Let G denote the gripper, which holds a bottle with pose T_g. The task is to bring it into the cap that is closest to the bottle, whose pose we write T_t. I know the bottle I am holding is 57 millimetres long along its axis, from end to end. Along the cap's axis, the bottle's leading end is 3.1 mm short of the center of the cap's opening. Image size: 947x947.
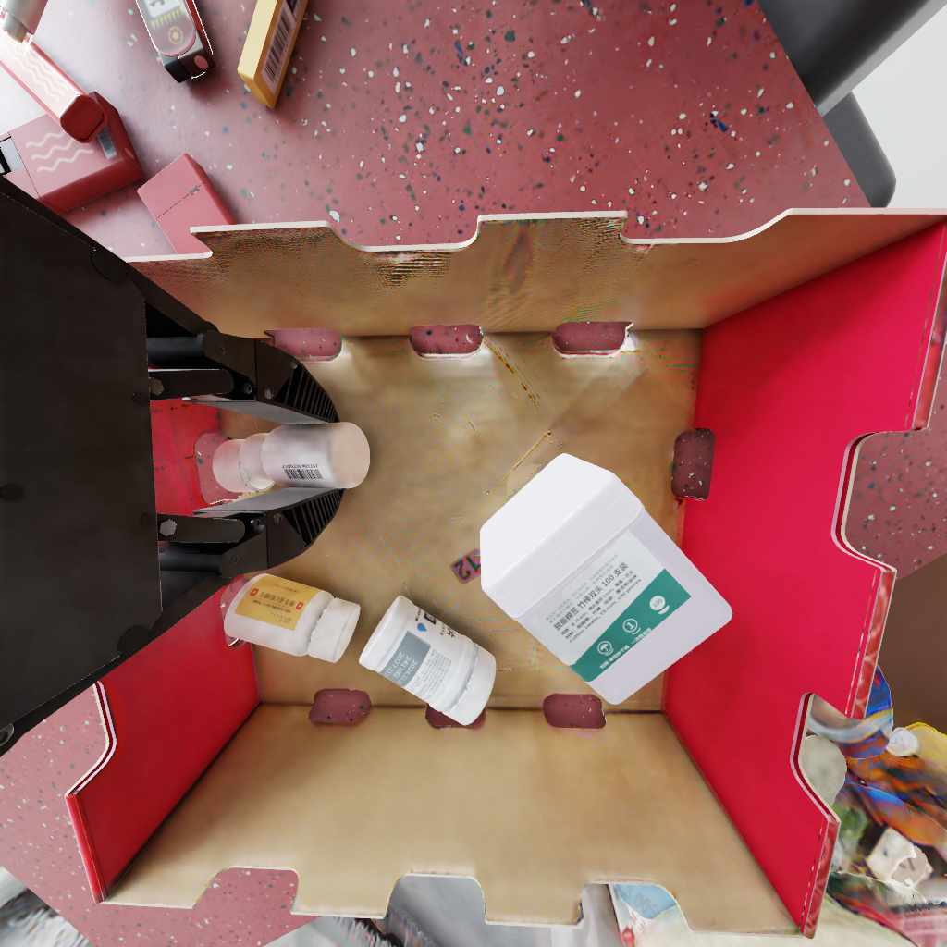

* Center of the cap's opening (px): (261, 465)
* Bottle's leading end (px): (262, 457)
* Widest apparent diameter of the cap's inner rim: 47 px
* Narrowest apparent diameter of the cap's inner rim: 34 px
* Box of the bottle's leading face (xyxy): [239, 433, 282, 480]
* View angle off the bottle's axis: 41°
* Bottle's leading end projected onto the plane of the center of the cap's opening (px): (256, 457)

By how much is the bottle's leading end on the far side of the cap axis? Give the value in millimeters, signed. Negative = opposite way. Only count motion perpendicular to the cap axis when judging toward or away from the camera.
-3.0

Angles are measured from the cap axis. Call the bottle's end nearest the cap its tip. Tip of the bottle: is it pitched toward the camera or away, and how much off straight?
Away, 12°

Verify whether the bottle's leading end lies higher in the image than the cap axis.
Yes

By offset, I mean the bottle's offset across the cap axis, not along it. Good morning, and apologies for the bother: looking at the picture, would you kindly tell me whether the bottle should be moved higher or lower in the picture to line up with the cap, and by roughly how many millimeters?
Lower, by 4.7 mm

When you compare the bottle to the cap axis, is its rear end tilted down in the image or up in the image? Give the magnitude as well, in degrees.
0°
